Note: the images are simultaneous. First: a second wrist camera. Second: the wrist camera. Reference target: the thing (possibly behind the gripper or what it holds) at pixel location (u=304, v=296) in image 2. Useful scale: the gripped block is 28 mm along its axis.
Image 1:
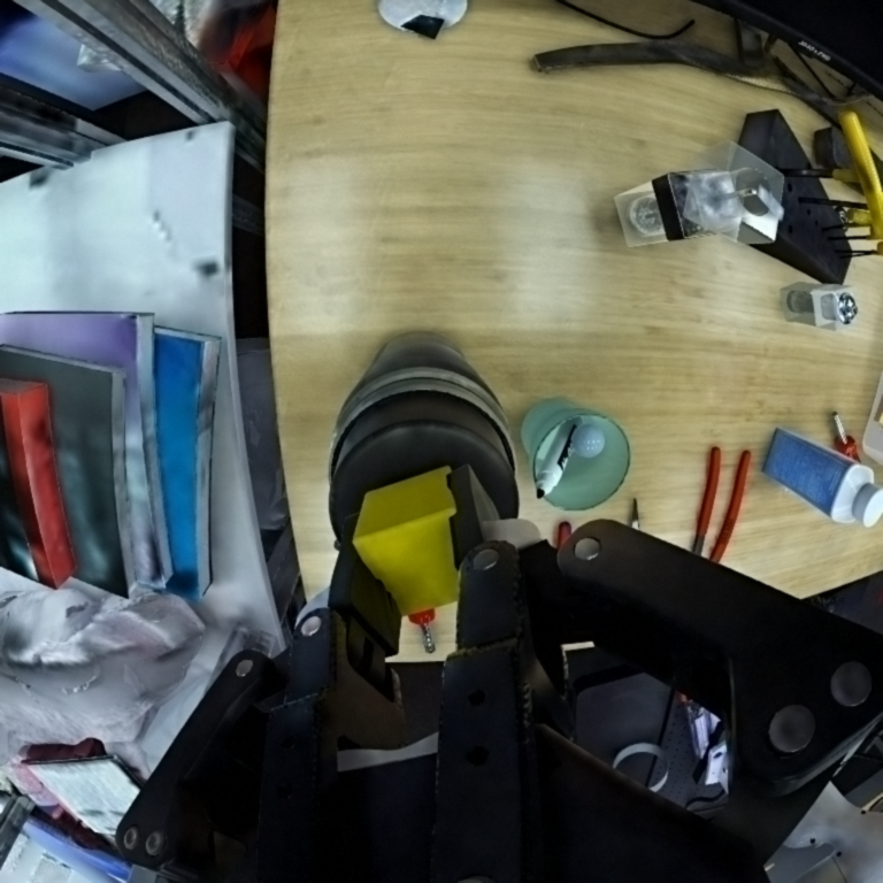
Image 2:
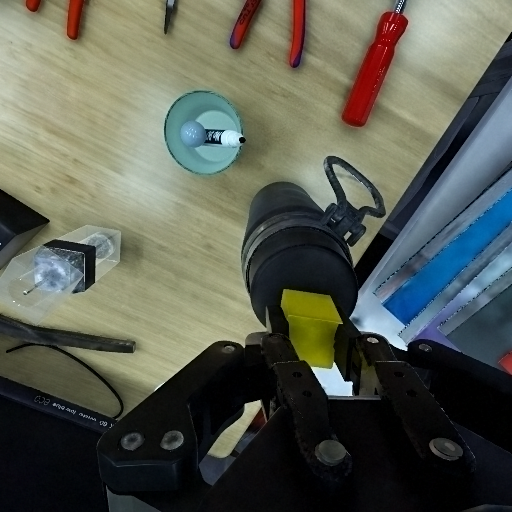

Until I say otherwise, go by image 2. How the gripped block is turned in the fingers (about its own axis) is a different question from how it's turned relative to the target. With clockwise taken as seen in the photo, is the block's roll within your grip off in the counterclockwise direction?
No
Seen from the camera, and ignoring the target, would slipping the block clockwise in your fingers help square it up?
No
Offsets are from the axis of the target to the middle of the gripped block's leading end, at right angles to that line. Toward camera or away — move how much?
4.1 mm toward the camera.
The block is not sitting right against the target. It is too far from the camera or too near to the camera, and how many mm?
Too far from the camera, by 4.1 mm.
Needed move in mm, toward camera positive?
4.1 mm
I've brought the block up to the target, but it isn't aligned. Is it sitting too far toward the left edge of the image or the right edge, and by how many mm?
The left edge, 3.4 mm
